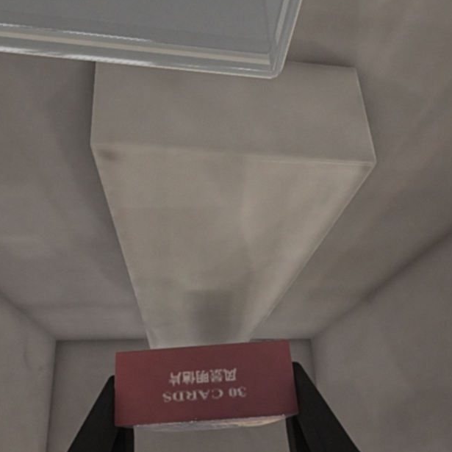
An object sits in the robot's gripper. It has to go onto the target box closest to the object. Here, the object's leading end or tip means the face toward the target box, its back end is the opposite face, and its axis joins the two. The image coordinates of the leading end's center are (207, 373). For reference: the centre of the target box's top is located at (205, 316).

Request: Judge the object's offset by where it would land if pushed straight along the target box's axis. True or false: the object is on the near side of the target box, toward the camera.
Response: False
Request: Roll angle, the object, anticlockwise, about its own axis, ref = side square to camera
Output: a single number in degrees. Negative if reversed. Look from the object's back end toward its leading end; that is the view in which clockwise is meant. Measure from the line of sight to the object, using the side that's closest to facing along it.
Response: 2
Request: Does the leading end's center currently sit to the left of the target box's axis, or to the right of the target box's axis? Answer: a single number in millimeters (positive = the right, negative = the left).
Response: -0.5
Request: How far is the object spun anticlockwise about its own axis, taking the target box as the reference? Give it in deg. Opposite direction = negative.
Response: 8
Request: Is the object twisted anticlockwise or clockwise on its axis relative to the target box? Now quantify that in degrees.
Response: 8° anticlockwise
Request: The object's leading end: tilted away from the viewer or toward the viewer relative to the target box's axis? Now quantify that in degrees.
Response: 0°
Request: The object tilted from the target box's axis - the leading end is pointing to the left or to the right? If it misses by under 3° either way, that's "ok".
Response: ok
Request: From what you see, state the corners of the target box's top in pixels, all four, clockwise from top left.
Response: (85, 140), (383, 161), (236, 361), (153, 362)
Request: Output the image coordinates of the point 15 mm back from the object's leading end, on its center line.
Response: (209, 407)
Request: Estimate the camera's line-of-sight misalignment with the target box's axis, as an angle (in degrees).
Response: 66
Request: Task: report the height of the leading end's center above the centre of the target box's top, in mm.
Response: 22.8
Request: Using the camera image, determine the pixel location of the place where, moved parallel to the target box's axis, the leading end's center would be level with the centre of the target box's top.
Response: (205, 325)
